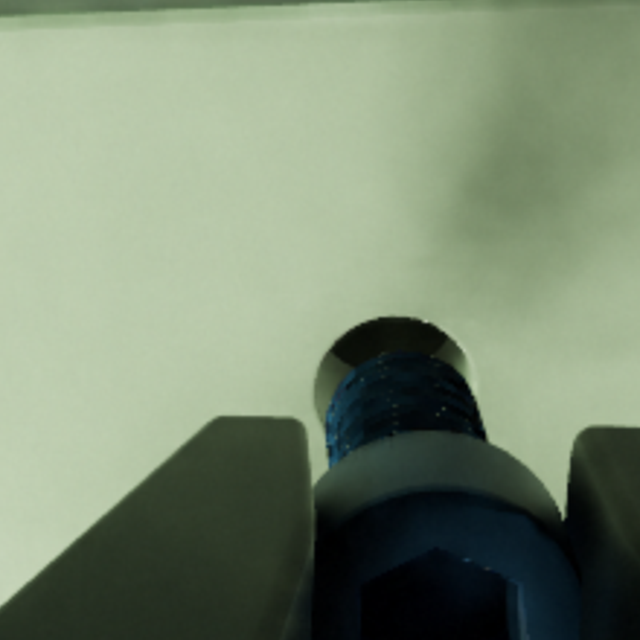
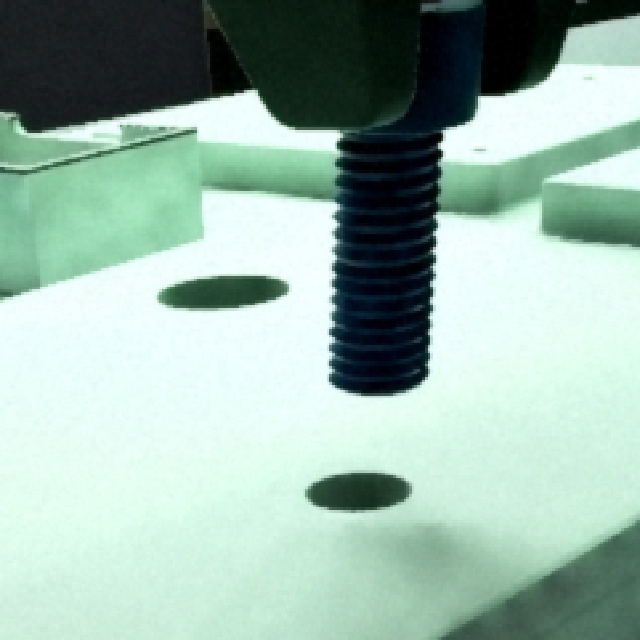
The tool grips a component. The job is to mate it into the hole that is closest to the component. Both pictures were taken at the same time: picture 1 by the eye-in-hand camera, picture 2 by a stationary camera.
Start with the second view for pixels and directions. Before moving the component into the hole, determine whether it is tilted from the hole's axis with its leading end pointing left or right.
left
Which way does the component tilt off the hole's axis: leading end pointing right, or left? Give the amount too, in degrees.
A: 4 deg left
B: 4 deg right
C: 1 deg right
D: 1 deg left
A
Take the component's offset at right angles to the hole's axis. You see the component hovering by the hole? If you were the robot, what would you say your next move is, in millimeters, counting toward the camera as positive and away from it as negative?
-1.5 mm
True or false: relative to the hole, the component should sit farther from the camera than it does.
True
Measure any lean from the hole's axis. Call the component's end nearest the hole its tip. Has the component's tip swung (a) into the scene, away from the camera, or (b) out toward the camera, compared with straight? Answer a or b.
a
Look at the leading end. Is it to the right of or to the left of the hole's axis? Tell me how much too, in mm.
1.9 mm right
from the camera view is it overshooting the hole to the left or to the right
to the right
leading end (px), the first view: (402, 421)
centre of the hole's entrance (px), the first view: (395, 392)
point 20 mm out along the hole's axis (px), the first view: (413, 545)
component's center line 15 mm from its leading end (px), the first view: (418, 521)
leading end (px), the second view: (378, 380)
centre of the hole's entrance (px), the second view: (358, 490)
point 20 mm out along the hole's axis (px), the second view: (351, 252)
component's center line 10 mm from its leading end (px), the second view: (383, 257)
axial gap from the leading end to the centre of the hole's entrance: 10.0 mm
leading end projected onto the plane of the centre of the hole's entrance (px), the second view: (380, 495)
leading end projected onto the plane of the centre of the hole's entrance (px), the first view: (393, 352)
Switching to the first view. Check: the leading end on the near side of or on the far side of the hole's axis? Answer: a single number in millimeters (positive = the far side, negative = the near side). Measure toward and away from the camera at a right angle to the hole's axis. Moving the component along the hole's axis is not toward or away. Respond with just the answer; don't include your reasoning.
-2.4
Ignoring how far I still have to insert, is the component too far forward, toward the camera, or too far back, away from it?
It's too far forward.
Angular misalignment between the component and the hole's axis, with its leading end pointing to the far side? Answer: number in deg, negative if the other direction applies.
5
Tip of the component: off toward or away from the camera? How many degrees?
Away, 5°
